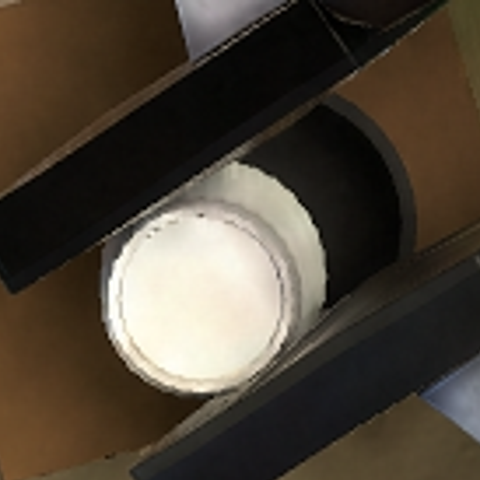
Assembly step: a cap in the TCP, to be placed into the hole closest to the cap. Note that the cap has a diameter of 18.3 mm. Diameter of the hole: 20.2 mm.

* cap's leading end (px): (213, 273)
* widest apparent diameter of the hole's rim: 251 px
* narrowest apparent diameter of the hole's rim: 236 px
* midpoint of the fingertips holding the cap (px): (116, 343)
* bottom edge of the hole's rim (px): (277, 341)
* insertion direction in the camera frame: [0.29, -0.28, 0.91]
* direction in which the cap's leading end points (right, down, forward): [0.13, -0.18, 0.98]
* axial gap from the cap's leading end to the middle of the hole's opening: 7.9 mm
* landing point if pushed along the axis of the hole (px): (235, 253)

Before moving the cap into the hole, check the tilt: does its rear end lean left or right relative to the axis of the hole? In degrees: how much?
right, 9°

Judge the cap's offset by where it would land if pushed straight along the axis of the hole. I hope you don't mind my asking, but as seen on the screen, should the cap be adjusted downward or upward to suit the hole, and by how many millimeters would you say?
Upward, 3.1 mm

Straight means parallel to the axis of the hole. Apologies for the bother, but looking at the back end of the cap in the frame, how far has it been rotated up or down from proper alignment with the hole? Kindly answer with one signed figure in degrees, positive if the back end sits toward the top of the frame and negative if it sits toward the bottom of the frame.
+7°

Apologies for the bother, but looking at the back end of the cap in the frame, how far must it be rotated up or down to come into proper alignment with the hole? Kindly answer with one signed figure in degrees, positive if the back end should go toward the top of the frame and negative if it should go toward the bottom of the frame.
-7°
